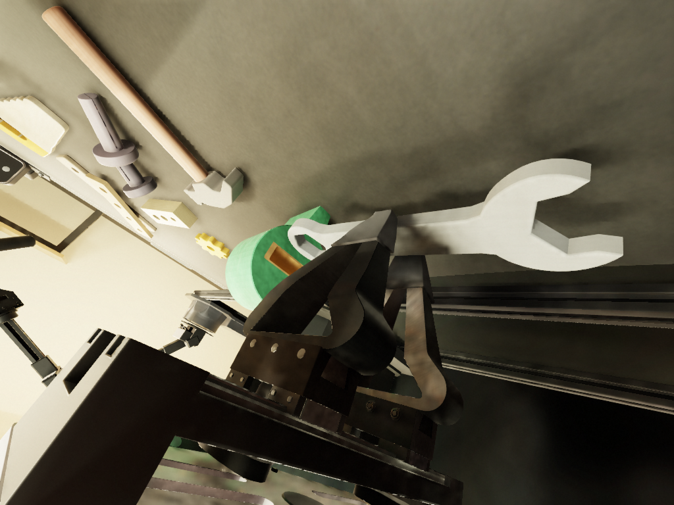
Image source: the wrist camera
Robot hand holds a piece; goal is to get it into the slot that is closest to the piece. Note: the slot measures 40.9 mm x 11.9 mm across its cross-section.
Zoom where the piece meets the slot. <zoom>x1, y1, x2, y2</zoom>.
<zoom>220, 110, 480, 370</zoom>
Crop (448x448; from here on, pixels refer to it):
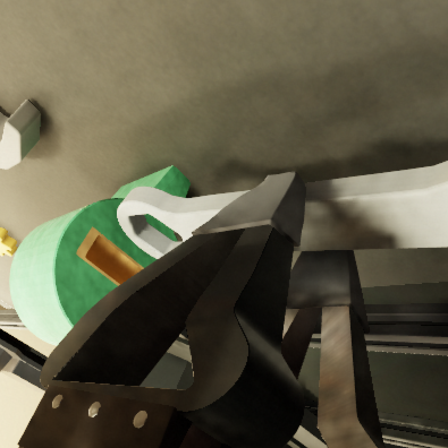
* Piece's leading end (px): [135, 231]
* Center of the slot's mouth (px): [126, 273]
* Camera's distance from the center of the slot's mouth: 21.1 cm
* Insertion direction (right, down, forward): [-0.65, 0.13, 0.75]
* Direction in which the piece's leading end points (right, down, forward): [-0.69, 0.02, 0.73]
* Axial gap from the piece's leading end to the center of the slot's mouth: 11 mm
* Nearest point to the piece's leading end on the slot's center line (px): [140, 271]
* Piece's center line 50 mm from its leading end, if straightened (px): [214, 210]
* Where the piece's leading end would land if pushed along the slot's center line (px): [121, 235]
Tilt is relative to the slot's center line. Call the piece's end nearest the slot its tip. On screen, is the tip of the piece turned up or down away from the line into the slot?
up
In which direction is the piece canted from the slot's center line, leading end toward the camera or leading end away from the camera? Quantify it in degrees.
Toward, 1 deg
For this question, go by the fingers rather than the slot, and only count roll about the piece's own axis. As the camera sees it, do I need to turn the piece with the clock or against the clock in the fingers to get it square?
against
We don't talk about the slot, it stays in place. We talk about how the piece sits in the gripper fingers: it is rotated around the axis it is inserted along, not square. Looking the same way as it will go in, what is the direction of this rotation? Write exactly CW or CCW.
CW
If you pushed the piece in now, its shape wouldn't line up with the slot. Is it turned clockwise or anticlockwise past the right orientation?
It's turned clockwise past it.
